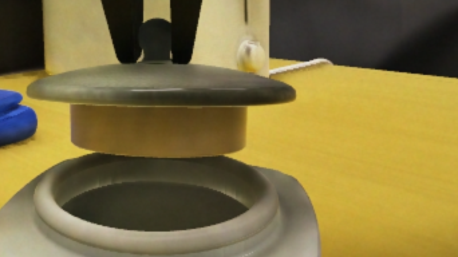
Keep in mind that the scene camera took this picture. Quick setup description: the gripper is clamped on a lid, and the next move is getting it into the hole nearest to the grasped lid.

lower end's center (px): (156, 143)
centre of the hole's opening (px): (151, 182)
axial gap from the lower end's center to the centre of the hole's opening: 0.0059 m
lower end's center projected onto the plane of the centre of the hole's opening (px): (157, 170)
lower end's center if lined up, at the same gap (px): (151, 153)

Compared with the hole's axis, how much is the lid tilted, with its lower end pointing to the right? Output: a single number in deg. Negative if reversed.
-1

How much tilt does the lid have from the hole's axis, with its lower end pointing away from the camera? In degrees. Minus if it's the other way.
-10

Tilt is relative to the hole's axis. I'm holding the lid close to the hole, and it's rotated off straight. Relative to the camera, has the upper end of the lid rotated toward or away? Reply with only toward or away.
away

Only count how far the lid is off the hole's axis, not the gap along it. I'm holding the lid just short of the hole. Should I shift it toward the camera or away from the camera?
I should shift it toward the camera.
